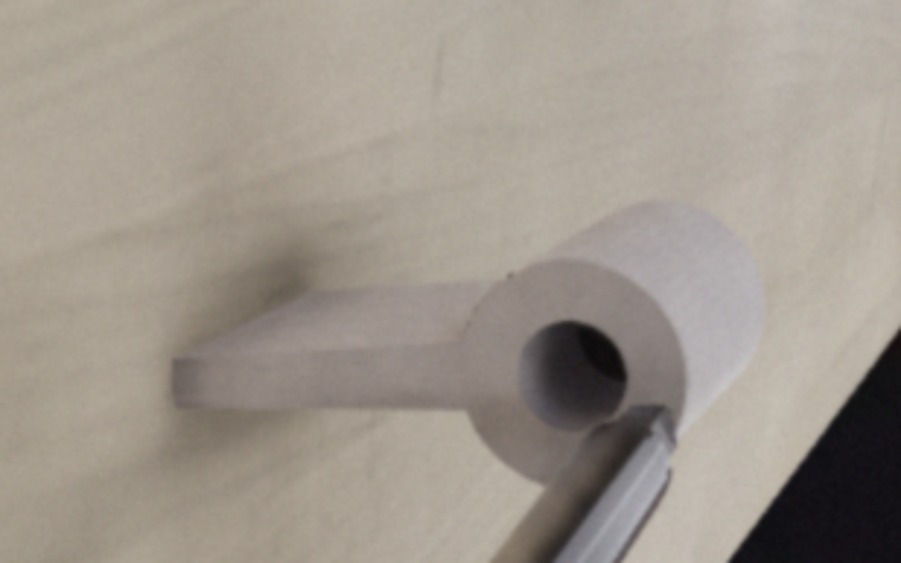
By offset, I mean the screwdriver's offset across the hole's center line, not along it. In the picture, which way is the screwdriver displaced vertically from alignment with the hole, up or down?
Down

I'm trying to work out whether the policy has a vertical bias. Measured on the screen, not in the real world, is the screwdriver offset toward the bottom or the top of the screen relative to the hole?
Bottom

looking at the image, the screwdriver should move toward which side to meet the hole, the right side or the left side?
the left side

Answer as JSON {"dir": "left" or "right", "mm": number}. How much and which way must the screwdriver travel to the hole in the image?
{"dir": "left", "mm": 11.0}

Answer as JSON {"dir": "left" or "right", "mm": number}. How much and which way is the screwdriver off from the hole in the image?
{"dir": "right", "mm": 11.0}

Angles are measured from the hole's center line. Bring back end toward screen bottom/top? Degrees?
Toward screen top, 7°
